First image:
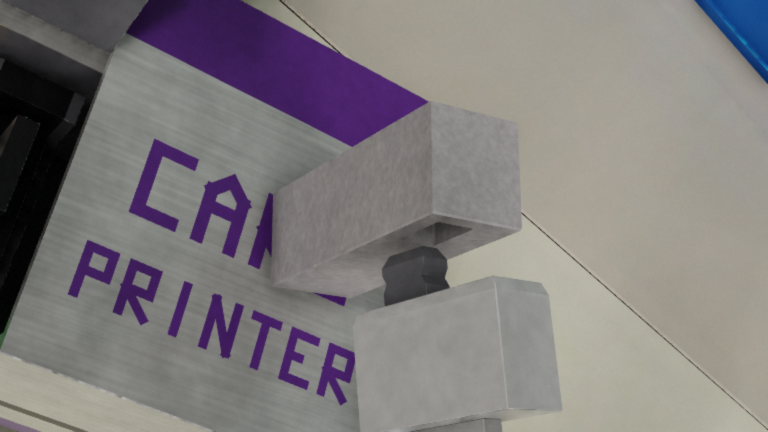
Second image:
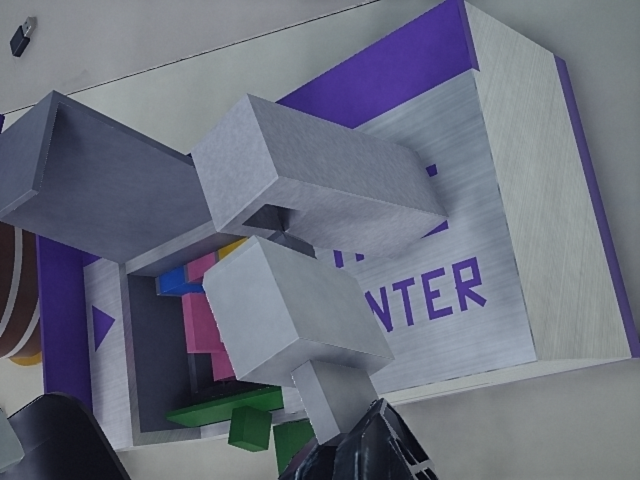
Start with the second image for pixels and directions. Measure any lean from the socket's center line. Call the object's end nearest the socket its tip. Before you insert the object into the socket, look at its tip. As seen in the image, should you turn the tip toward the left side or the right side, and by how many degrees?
The right side, 3.2 degrees
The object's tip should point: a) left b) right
b
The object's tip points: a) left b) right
a
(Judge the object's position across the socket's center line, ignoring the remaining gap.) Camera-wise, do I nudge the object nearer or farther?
nearer
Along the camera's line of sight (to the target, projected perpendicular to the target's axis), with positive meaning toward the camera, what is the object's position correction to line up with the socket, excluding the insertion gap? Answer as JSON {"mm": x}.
{"mm": 5.7}
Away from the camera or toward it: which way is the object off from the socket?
away
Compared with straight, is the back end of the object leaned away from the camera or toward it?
Toward the camera
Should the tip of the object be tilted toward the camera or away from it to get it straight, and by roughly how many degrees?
Toward the camera, 3.5°
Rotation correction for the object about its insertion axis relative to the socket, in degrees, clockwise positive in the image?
-11.2
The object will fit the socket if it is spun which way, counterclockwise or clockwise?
counterclockwise
